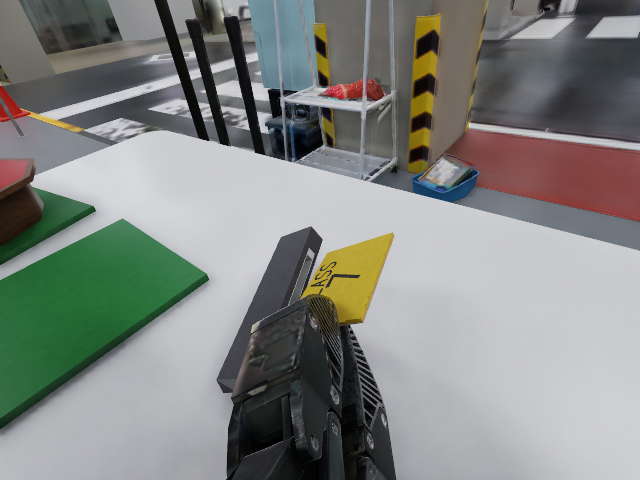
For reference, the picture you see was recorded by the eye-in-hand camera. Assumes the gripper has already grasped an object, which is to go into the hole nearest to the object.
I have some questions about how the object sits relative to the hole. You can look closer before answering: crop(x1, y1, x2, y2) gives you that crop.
crop(210, 170, 460, 420)
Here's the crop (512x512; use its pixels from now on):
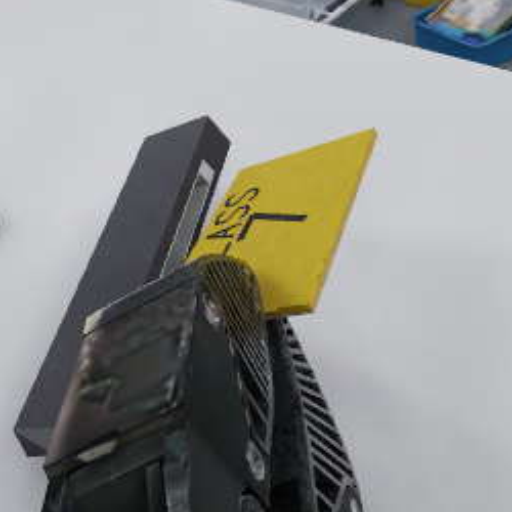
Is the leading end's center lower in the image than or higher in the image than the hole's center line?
higher
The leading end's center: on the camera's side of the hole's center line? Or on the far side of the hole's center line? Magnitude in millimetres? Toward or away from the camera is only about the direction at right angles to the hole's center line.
far side, 3.5 mm
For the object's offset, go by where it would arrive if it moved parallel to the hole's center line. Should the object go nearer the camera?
Yes
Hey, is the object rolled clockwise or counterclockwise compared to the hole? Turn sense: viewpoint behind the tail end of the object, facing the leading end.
clockwise
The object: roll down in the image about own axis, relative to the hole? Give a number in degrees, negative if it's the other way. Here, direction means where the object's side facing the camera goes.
-13
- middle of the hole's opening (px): (171, 271)
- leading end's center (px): (200, 243)
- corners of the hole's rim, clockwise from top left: (199, 172), (209, 183), (136, 394), (121, 384)
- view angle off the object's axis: 51 deg
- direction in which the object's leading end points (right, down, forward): [-0.78, 0.27, 0.57]
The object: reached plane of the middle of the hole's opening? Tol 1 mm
no
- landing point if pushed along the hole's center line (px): (174, 249)
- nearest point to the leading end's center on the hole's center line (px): (197, 266)
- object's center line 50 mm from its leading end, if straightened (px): (349, 209)
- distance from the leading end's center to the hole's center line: 7.2 mm
